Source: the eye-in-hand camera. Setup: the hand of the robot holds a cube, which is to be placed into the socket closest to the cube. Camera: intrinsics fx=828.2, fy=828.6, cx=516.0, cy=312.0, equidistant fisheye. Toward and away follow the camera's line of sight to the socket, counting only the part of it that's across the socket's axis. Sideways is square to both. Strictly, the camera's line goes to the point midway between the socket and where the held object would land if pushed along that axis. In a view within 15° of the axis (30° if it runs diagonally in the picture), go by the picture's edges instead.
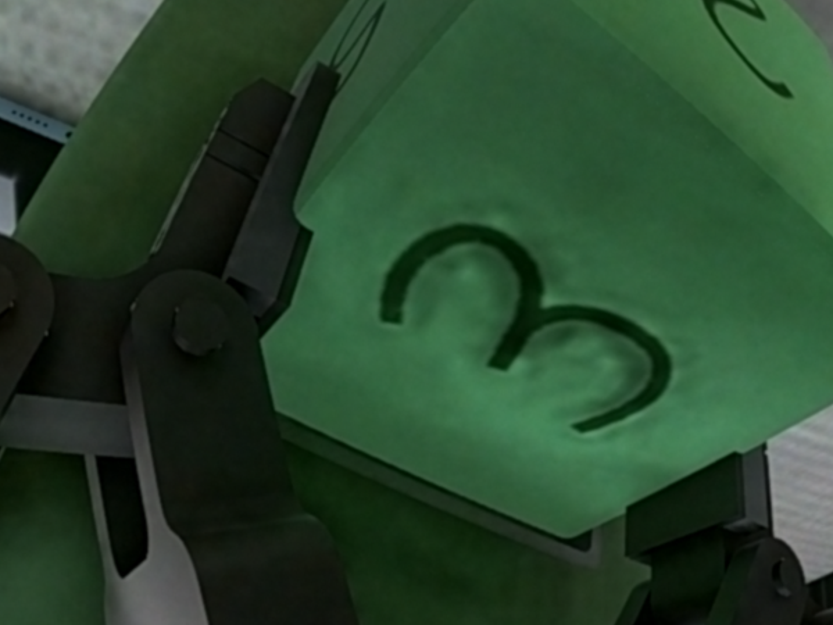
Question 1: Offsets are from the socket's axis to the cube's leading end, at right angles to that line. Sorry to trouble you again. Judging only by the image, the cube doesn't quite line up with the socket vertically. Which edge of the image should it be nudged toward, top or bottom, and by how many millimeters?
Bottom, 6 mm
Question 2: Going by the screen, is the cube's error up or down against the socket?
The error is up on the screen.
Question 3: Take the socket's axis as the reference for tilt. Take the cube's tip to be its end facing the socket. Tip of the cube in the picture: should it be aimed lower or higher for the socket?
higher
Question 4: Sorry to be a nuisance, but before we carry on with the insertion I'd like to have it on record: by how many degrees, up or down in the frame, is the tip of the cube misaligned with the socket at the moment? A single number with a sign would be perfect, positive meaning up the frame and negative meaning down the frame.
-3°
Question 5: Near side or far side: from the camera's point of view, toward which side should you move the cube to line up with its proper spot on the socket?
Far side
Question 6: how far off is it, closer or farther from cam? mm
closer, 9 mm
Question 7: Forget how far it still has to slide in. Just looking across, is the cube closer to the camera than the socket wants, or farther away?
closer
